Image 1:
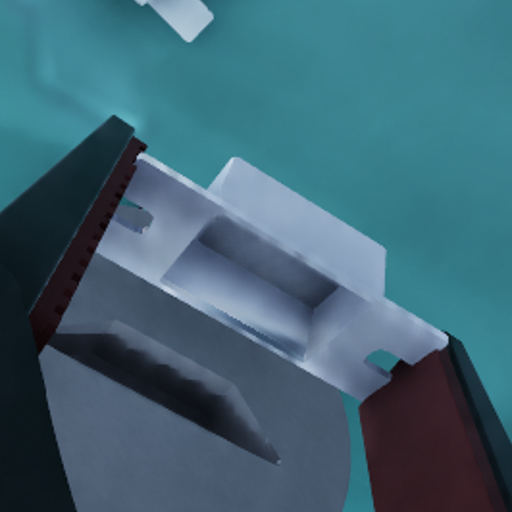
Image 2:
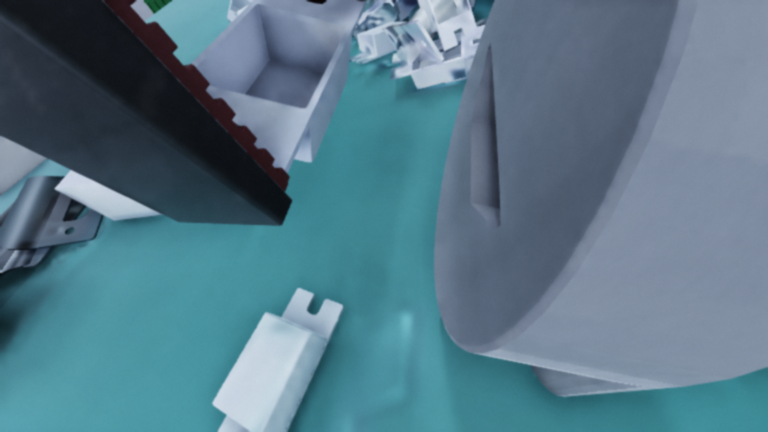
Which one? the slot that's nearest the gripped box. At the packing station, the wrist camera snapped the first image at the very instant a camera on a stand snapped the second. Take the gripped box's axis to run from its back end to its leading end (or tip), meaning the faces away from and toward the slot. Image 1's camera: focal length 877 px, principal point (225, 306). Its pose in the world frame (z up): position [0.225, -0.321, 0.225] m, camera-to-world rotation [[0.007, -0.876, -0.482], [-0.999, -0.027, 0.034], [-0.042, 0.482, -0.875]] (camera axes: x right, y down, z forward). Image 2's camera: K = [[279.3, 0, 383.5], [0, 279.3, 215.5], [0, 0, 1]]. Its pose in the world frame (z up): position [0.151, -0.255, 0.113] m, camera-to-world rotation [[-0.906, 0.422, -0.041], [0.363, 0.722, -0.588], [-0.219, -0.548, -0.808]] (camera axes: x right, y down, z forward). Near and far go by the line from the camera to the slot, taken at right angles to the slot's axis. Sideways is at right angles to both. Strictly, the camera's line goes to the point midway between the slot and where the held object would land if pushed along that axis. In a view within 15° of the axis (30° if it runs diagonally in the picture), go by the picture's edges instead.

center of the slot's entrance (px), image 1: (168, 377)
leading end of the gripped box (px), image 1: (236, 301)
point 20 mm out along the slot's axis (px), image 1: (212, 330)
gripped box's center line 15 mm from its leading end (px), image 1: (278, 256)
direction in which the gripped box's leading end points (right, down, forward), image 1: [-0.49, 0.54, 0.68]
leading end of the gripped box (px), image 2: (337, 92)
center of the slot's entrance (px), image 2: (481, 135)
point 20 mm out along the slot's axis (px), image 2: (404, 120)
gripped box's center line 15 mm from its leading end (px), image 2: (273, 79)
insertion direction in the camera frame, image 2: [0.98, 0.19, -0.02]
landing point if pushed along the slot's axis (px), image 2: (492, 120)
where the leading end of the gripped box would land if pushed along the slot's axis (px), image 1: (150, 394)

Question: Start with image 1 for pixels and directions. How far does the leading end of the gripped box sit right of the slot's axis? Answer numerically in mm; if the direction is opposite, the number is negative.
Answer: -0.4

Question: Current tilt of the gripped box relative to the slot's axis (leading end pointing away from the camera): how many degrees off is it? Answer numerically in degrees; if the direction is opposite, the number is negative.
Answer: 1

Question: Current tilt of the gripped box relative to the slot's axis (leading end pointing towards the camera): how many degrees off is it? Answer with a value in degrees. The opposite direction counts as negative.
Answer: -1

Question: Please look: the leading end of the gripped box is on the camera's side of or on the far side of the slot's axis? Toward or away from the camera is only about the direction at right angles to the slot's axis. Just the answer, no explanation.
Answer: camera's side

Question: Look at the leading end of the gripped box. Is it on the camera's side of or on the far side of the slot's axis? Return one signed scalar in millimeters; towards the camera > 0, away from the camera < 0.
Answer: 7.1
